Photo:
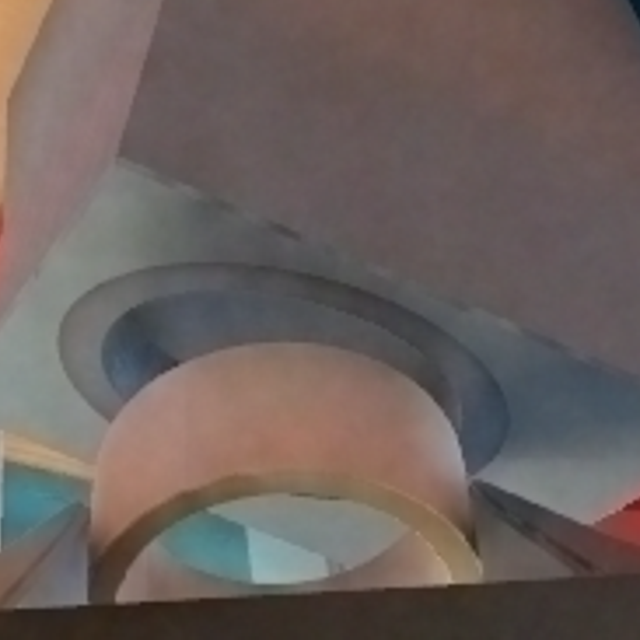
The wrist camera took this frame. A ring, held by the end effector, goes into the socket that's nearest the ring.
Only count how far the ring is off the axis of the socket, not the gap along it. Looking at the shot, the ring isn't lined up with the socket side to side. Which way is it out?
Right

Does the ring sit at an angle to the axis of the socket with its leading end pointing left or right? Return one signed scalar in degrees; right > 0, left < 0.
-10

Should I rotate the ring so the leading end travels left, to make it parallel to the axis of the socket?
No

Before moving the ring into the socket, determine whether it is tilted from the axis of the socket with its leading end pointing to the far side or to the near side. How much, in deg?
17 degrees to the far side

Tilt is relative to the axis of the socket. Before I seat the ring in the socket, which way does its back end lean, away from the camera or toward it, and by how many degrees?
Toward the camera, by 17 degrees.

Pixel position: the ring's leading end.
(278, 478)

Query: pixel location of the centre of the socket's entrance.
(277, 392)

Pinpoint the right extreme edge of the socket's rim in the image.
(459, 430)

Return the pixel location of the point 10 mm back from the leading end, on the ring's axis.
(283, 566)

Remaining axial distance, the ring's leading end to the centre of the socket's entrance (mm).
9.5 mm

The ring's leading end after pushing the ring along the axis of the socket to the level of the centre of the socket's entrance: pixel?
(292, 391)
